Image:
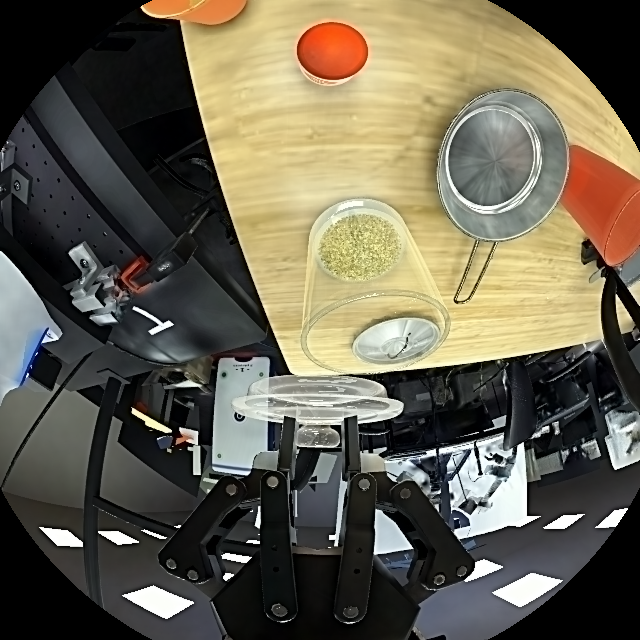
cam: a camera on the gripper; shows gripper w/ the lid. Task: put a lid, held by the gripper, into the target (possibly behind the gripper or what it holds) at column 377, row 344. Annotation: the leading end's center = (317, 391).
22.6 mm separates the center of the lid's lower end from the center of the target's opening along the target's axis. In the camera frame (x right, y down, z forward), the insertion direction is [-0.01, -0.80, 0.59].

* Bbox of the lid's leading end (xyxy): [249, 373, 385, 403]
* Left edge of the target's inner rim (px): (306, 349)
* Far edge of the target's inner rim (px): (373, 373)
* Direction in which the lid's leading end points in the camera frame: [0.02, -0.88, 0.48]
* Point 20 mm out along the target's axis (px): (382, 376)
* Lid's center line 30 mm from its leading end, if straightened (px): (317, 445)
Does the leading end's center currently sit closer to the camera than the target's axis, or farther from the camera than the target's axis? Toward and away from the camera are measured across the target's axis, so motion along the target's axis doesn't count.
Farther
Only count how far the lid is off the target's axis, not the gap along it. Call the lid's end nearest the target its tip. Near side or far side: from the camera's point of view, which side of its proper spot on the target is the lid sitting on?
Far side
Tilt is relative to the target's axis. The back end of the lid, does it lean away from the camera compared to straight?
Yes
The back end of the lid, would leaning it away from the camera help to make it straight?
No
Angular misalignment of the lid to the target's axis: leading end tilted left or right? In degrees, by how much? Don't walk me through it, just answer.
Right, 2.3 degrees
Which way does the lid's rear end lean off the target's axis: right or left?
Left
